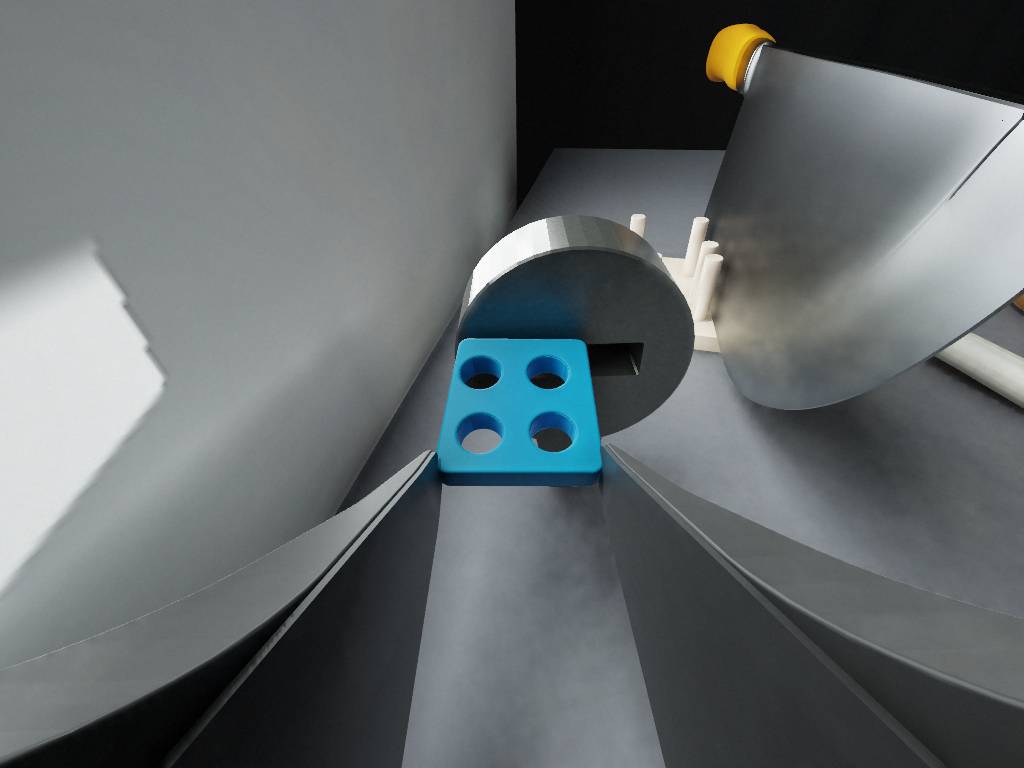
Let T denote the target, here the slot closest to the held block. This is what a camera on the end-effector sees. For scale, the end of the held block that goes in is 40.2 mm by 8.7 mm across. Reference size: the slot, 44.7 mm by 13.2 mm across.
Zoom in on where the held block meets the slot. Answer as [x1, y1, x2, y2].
[310, 180, 800, 670]
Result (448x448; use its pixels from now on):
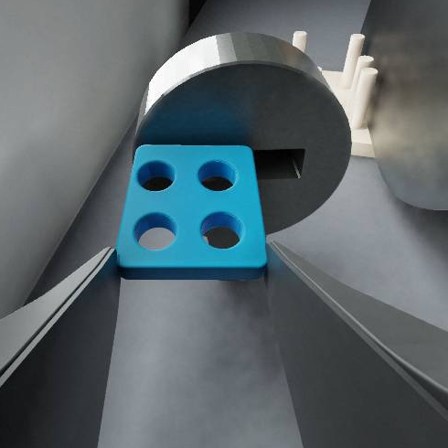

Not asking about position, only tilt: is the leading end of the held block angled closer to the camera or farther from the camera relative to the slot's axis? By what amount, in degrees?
14° closer

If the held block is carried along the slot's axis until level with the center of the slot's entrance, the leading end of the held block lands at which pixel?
[193, 147]

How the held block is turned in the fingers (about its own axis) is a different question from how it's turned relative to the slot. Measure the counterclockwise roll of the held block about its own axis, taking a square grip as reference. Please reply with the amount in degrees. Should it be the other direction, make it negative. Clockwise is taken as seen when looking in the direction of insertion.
0

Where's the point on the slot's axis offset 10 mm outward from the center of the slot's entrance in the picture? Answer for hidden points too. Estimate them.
[243, 183]

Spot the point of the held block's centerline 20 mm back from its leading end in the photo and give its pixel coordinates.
[193, 200]

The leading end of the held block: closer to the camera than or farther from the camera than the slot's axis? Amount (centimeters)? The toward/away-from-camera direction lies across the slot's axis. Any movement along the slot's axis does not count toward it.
1.01 cm closer

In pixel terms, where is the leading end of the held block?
[193, 152]

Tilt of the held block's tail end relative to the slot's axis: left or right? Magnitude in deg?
3° left

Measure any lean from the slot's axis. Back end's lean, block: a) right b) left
b

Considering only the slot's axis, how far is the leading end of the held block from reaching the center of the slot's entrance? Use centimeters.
0.29 cm

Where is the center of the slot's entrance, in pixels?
[240, 165]

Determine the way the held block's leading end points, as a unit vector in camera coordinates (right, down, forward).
[0.02, -0.81, 0.59]

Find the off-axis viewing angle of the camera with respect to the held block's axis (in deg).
49

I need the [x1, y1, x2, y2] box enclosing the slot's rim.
[177, 148, 305, 182]

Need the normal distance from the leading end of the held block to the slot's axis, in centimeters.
1.89
